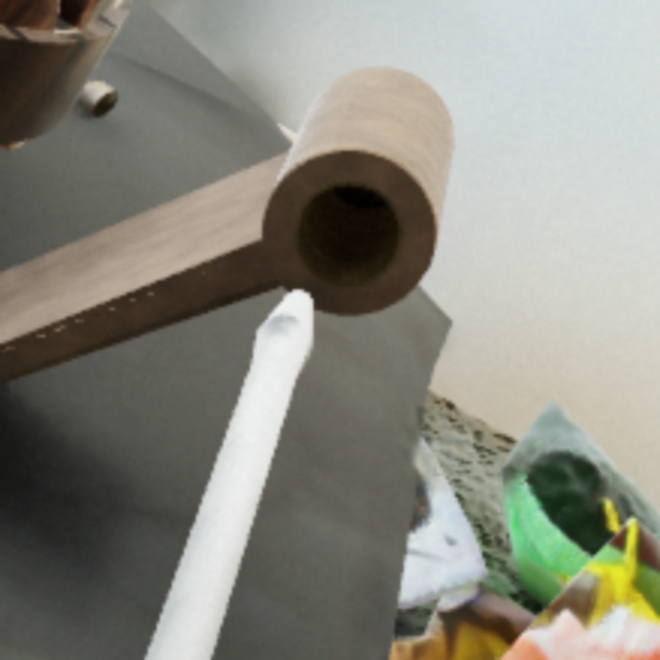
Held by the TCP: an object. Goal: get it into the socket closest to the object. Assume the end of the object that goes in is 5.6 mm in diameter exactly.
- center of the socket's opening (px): [348, 234]
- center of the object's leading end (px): [298, 304]
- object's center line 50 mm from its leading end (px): [234, 501]
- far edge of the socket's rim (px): [332, 280]
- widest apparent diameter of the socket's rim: 102 px
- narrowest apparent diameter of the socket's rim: 97 px
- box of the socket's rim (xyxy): [297, 185, 399, 282]
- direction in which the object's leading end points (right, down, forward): [0.26, -0.41, 0.88]
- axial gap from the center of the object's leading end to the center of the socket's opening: 8 mm
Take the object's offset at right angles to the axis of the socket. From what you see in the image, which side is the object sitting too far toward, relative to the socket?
The left
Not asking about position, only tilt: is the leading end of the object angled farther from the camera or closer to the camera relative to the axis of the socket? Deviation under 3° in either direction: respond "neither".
neither
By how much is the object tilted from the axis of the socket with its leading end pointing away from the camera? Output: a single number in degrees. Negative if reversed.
-1.2
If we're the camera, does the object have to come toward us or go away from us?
toward us
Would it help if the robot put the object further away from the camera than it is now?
No
